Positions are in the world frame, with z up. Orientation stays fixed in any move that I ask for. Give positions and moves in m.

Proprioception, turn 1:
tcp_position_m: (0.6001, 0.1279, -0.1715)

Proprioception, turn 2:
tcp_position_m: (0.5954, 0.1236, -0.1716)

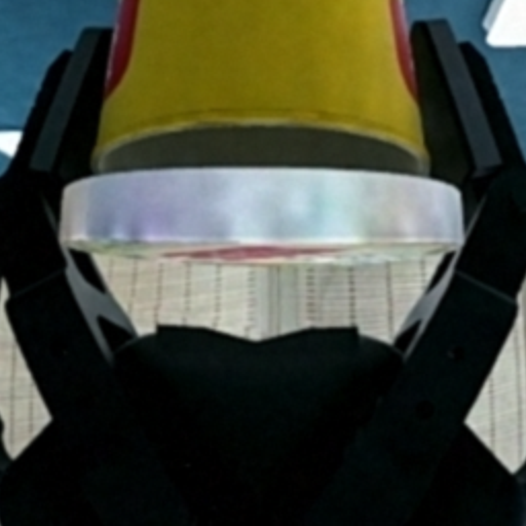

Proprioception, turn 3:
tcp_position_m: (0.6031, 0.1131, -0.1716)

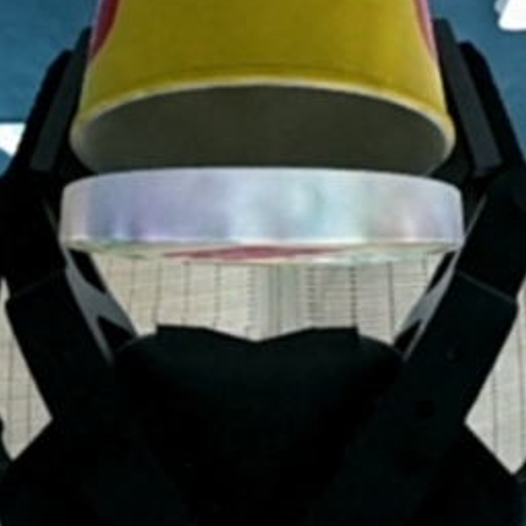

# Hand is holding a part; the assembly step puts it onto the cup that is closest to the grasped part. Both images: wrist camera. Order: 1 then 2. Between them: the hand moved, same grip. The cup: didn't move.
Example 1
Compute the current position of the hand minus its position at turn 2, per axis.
(0.0077, -0.0105, 0.0000)
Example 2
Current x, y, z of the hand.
(0.6031, 0.1131, -0.1716)
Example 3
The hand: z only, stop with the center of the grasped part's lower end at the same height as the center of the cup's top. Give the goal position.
(0.6031, 0.1131, -0.1783)
